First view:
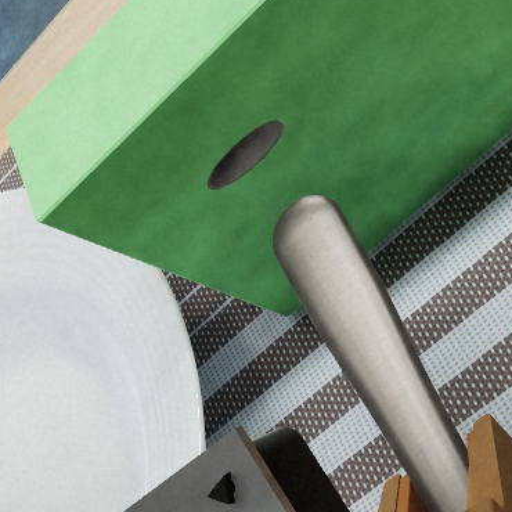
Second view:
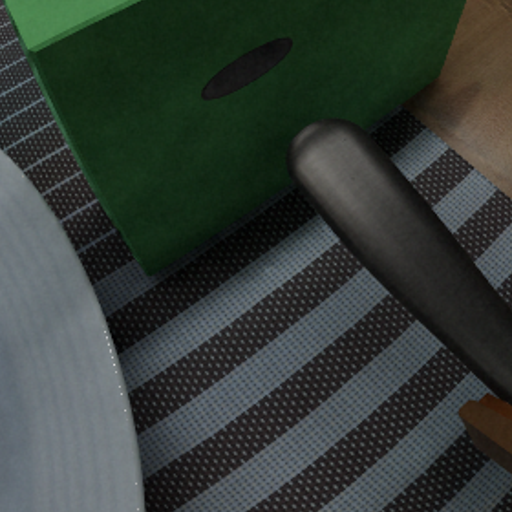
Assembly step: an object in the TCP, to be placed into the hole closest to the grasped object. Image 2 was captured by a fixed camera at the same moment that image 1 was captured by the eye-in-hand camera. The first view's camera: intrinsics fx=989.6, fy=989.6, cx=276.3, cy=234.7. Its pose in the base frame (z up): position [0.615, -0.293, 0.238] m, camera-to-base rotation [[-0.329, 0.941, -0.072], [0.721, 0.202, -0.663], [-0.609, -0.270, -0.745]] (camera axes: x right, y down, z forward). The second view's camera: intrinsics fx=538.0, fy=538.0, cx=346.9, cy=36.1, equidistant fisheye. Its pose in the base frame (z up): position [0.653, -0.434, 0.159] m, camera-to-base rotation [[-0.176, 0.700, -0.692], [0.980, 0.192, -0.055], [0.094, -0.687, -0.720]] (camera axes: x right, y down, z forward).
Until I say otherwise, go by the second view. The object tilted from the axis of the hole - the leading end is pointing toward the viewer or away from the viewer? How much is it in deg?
6° toward

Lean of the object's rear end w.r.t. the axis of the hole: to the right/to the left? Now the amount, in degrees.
6° left

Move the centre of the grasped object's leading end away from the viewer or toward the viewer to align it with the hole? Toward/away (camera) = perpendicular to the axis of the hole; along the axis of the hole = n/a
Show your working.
The second view: leading end at (306, 126), hole at (248, 68)
The first view: leading end at (292, 204), hole at (244, 155)
Let g be the gap along the axis, d the offset away from the second view's camera, and s the offset to the right in the second view
s ≈ 0.2 mm
In the second view it looks 17.3 mm out along the axis: 0.84 g + 0.54 d = 17.3
In the first view it looks 4.5 mm across the axis (right is positive): 0.75 d + 0.66 s = 4.5
Solving: g = 16.9 mm, d = 5.8 mm
=> Toward
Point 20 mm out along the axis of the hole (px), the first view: (276, 215)
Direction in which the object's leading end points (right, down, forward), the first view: [-0.42, -0.79, 0.45]
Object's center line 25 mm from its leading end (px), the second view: (382, 218)
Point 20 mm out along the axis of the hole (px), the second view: (308, 129)
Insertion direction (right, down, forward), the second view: [-0.68, -0.58, 0.46]
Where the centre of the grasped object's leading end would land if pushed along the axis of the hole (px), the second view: (259, 78)
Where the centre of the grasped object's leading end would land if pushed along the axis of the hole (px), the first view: (265, 156)

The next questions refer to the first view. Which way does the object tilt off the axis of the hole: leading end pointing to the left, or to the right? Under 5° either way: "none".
none

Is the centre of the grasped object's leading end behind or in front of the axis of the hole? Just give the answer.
Behind
